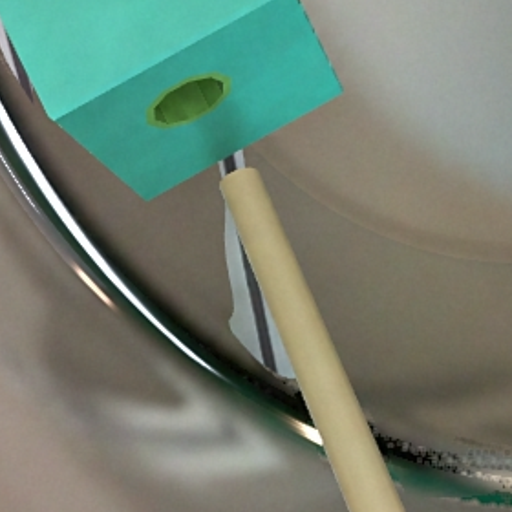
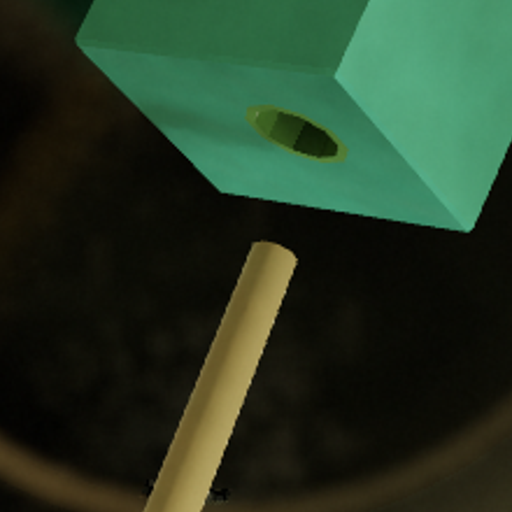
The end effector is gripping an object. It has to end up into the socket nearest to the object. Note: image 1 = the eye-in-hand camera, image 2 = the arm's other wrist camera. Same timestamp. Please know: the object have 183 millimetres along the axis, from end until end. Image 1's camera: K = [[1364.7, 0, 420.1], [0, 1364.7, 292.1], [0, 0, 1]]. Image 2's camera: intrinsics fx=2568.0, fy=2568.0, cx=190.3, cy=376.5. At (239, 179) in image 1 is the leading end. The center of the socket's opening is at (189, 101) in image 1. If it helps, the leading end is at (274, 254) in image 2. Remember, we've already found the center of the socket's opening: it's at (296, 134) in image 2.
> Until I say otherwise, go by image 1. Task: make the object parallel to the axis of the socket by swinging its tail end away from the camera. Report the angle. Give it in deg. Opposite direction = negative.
6

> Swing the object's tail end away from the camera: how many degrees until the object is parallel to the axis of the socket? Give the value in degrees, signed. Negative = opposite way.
6

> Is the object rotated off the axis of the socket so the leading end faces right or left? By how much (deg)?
Right, 5°

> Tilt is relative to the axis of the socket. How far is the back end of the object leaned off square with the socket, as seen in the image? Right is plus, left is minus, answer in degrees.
-5°

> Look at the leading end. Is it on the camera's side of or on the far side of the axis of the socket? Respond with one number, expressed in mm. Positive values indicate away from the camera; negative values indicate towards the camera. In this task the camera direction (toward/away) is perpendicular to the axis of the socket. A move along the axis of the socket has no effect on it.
-3

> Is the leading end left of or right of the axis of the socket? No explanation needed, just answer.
Right

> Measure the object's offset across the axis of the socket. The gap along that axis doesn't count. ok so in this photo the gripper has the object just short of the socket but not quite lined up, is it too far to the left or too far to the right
too far to the right
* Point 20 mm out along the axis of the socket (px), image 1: (271, 258)
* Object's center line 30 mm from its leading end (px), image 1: (346, 437)
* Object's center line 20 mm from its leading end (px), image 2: (197, 447)
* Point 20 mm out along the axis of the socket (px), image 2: (208, 325)
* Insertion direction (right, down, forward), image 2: [0.40, -0.88, 0.26]
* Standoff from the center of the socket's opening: 12 mm
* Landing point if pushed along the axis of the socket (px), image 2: (325, 143)
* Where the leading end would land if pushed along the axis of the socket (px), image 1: (190, 87)

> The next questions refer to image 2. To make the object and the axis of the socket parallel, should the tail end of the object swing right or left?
Left

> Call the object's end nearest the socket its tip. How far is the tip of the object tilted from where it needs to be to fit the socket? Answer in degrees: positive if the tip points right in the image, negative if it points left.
-3°
